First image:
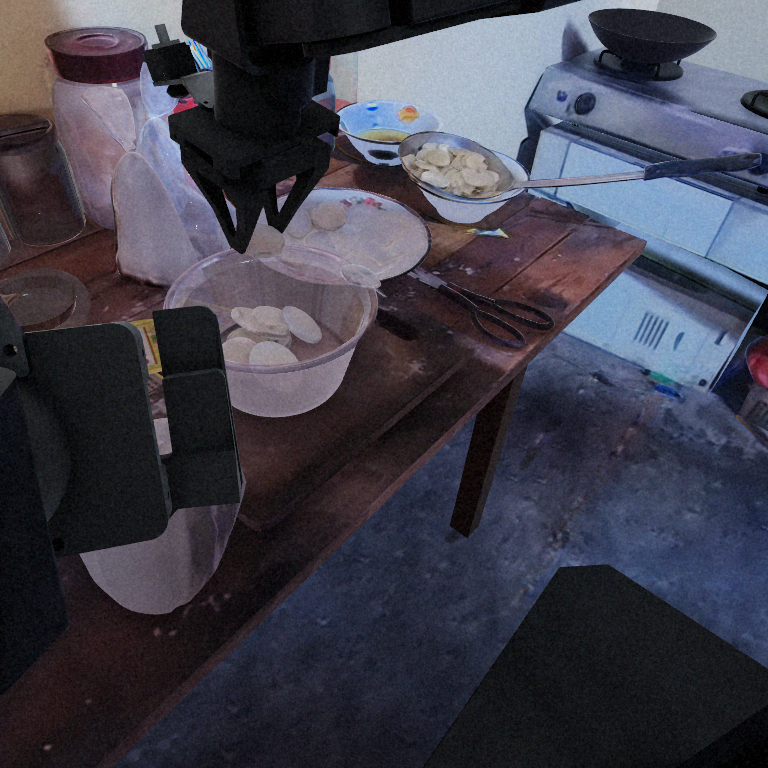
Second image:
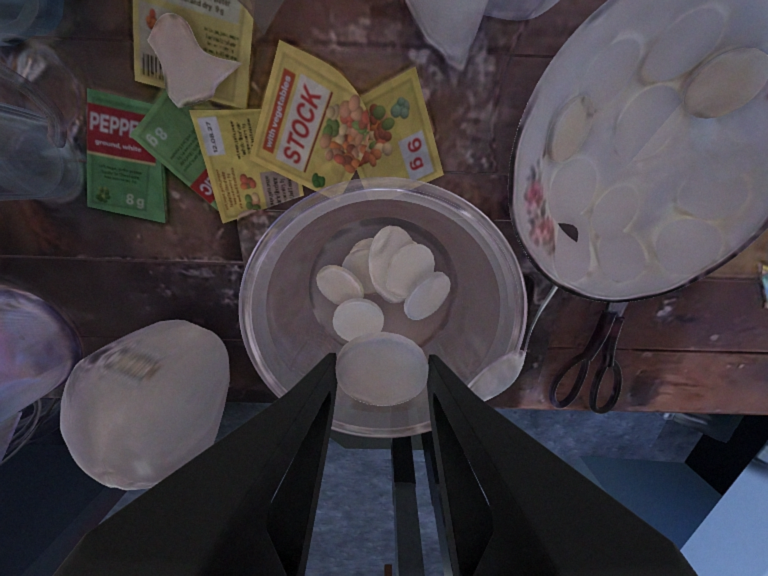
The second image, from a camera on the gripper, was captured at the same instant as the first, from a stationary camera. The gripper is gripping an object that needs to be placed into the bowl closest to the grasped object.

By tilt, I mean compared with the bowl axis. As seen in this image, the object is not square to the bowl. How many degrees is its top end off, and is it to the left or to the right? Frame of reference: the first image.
8 degrees, to the right
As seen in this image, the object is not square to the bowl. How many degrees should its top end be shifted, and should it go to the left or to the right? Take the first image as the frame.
8 degrees, to the left
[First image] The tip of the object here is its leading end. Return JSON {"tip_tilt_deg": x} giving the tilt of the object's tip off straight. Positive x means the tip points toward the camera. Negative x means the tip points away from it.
{"tip_tilt_deg": -8}
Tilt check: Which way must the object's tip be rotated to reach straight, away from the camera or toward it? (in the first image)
The tip must be rotated 8° toward the camera.
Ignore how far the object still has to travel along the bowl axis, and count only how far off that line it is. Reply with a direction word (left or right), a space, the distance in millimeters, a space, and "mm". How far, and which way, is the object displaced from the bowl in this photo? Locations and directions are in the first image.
left 7.3 mm
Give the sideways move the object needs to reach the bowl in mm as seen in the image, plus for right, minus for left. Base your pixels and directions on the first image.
+7.3 mm
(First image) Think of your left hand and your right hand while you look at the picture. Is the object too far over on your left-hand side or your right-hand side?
It's too far over on the left-hand side.
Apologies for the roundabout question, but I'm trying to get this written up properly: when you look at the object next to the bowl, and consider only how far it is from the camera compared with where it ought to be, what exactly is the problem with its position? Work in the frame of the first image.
It's too far from the camera
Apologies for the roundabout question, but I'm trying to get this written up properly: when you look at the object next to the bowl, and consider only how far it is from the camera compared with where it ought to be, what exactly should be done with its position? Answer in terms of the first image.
Move it closer to the camera
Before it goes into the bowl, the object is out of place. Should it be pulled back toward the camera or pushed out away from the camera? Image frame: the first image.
Pulled back
